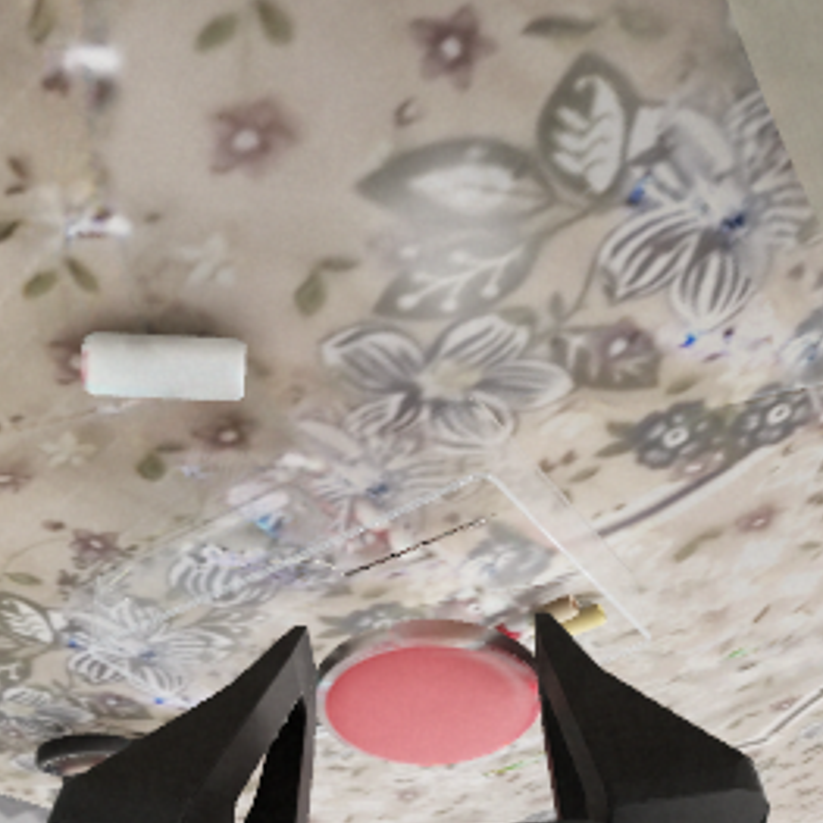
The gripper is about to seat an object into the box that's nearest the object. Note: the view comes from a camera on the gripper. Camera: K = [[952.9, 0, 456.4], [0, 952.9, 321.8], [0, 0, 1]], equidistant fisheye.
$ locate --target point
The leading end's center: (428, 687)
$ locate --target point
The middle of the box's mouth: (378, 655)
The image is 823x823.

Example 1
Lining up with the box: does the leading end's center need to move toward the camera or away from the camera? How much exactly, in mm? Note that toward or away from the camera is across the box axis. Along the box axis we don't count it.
12 mm away
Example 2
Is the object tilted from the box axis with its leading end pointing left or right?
right
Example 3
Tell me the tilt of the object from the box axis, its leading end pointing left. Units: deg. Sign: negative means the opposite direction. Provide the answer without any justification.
-4
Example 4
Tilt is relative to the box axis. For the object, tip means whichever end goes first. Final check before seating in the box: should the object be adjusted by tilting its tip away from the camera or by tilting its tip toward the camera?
It should be adjusted by tilting its tip 9° toward the camera.
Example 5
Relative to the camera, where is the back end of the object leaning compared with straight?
Toward the camera
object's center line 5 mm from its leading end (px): (429, 707)
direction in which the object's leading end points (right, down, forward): [-0.05, -0.53, 0.84]
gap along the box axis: 15 mm
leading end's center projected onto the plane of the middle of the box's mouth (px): (420, 625)
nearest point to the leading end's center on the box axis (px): (384, 716)
